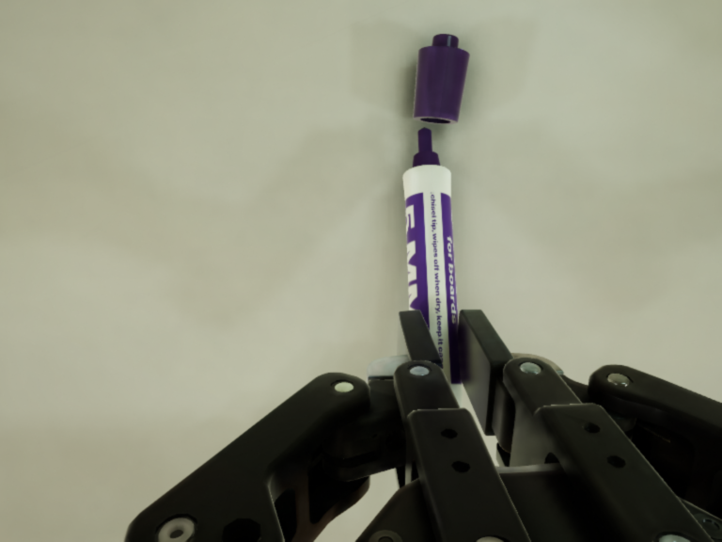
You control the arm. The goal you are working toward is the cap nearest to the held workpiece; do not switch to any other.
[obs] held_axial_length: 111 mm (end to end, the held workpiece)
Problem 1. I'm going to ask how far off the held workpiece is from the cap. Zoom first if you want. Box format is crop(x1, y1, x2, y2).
crop(380, 100, 490, 210)
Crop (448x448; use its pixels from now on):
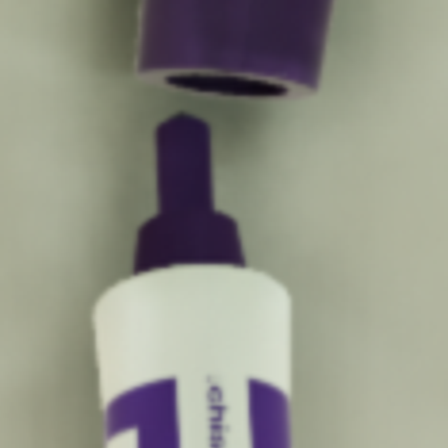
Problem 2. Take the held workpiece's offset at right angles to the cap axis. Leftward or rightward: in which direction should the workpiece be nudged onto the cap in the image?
Rightward
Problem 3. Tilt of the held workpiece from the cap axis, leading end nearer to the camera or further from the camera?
further
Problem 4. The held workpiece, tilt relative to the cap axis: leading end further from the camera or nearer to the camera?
further
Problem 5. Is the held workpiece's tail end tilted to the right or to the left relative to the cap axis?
right
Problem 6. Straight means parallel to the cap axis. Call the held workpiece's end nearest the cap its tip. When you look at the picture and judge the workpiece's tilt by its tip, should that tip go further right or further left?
The tip should go further right.
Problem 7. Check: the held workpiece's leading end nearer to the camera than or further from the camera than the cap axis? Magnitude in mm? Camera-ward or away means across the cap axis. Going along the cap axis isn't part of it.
Hard to tell from this view: probably between 3 mm nearer and 7 mm further. A closer look or another angle would help.
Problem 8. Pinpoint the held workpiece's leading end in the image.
[181, 111]
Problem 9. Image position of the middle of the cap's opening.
[226, 85]
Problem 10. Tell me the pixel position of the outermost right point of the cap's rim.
[289, 91]
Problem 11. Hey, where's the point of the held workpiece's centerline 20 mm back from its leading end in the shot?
[191, 315]
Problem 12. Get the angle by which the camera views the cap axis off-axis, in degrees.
82°
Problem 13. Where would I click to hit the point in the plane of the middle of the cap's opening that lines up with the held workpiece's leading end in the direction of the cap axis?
[185, 81]
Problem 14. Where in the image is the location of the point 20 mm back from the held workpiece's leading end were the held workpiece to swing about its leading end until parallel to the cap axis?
[153, 333]
